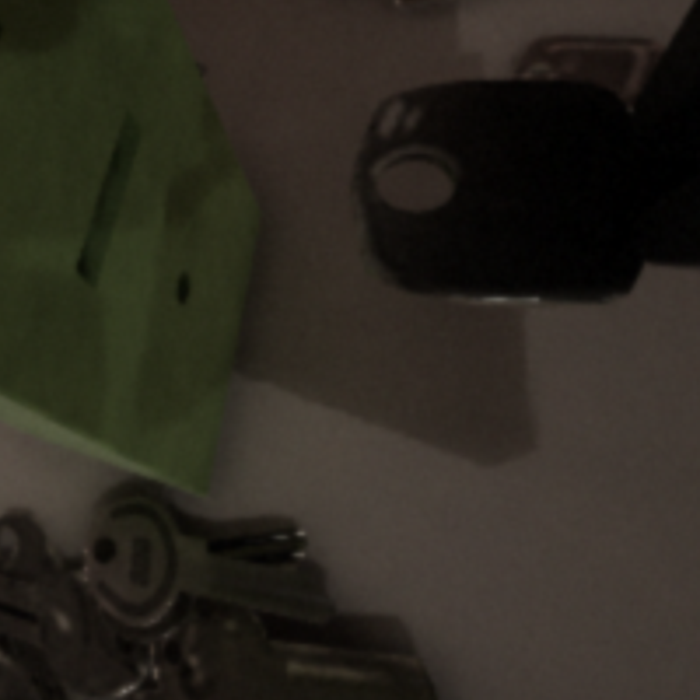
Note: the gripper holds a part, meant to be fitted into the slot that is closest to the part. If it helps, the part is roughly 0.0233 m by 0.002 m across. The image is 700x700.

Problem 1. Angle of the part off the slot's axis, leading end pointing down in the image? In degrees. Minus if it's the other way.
-1
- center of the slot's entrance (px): [111, 195]
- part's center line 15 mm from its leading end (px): [542, 188]
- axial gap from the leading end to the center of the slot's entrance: 30.4 mm

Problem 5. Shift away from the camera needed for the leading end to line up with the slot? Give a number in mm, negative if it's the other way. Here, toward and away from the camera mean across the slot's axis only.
2.8

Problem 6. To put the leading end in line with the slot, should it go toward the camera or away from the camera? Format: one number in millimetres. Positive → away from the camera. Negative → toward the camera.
2.8
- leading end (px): [351, 183]

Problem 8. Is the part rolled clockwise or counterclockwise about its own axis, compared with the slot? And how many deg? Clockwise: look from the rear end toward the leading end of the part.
counterclockwise, 9°

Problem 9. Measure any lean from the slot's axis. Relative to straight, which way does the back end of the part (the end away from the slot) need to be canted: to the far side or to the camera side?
Camera side
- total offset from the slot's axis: 3.2 mm
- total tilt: 6°
